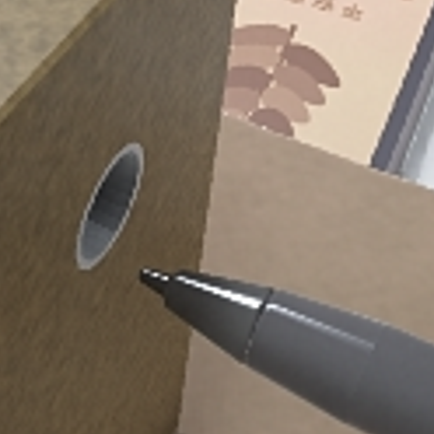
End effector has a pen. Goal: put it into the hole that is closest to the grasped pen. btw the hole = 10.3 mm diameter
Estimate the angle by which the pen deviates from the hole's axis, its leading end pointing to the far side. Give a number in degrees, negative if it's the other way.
-2.9

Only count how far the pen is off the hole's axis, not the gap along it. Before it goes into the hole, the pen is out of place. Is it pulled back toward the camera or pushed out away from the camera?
Pushed out

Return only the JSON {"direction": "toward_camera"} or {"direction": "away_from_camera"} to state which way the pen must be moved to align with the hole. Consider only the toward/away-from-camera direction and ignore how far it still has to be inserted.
{"direction": "toward_camera"}

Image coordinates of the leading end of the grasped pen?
(138, 272)

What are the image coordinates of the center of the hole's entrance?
(110, 206)

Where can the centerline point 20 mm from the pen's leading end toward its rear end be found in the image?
(345, 364)

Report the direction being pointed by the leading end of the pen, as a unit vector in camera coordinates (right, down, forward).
[-0.91, -0.36, 0.19]

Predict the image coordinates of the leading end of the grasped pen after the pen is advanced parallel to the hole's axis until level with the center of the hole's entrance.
(95, 254)
